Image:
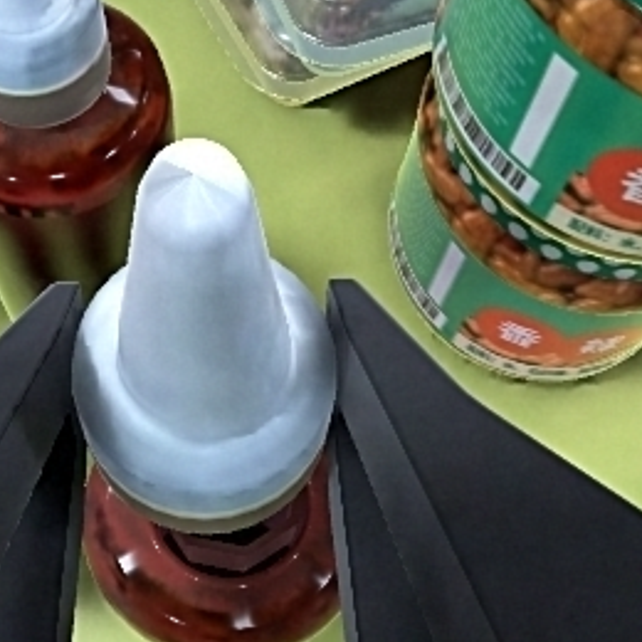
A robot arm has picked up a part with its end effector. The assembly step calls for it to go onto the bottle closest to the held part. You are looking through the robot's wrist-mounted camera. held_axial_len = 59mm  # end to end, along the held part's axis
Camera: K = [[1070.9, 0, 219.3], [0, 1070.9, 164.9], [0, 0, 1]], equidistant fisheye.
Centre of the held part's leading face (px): x=206, y=417
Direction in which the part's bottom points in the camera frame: [0.00, 0.49, 0.87]
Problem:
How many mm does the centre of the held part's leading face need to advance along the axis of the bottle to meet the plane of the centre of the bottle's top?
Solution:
Unclear when looking along the axis: probably 23 to 40 mm. A look from the side would help.
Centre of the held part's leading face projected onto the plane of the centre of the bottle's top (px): x=208, y=469
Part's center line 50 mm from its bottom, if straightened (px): x=200, y=238
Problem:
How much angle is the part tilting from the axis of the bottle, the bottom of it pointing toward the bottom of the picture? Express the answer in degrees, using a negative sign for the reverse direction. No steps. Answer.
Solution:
0.4
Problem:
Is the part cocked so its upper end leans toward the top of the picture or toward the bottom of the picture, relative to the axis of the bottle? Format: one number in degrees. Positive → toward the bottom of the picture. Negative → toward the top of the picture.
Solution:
-0.4
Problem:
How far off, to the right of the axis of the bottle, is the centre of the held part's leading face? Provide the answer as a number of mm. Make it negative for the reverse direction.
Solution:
-3
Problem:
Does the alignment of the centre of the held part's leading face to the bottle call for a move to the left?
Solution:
No
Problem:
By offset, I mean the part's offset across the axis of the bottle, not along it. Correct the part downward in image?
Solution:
Yes
